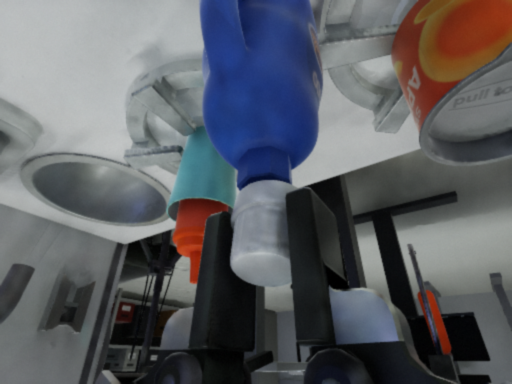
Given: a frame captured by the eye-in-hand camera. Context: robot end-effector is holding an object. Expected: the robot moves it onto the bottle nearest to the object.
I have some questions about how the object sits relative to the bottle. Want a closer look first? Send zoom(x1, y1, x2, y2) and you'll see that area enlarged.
zoom(170, 150, 330, 310)
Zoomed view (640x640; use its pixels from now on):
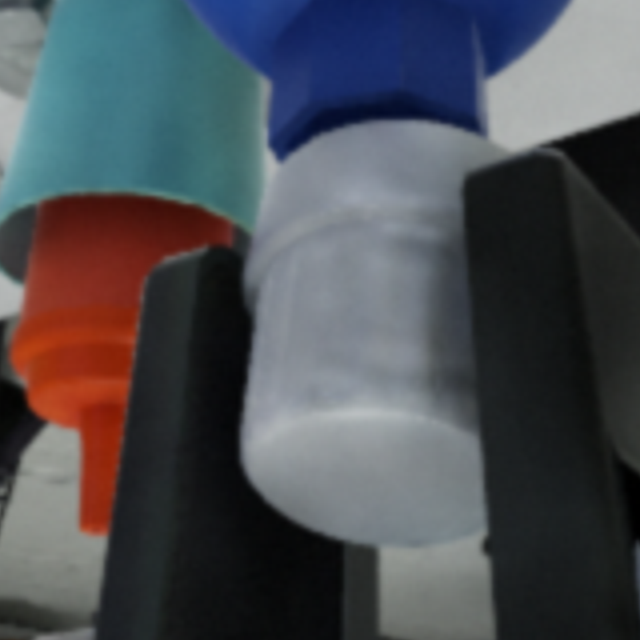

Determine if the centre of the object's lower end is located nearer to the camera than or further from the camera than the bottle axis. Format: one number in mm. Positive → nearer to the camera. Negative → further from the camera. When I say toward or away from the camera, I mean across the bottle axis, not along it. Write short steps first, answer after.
Leading end at (410, 229), bottle at (381, 154)
Gap along the axis ≈ 8.3 mm
Pushed straight on, it lands at (407, 144)
Its miss has a component of 10.2 px nearer to the camera
Scale that way ≈ 6.11 px/mm
Offset = 10.2 / 6.11 = 1.7 mm
=> 1.7

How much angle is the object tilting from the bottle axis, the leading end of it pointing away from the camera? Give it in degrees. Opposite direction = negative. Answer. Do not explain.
16

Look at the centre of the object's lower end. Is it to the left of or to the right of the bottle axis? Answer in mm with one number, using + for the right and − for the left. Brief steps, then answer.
Leading end at (410, 229), bottle at (381, 154)
Gap along the axis ≈ 8.3 mm
Pushed straight on, it lands at (407, 144)
Its miss has a component of 27.0 px to the right
Scale that way ≈ 11.56 px/mm
Offset = 27.0 / 11.56 = 2.3 mm
=> 2.3

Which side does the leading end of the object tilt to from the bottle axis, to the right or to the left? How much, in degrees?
right, 7°

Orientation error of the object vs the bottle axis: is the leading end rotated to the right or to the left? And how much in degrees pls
right, 7°
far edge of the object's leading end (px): (405, 324)
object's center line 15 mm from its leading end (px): (389, 378)
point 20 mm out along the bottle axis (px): (383, 372)
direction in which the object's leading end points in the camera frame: [0.14, -0.68, 0.72]
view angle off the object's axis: 47°
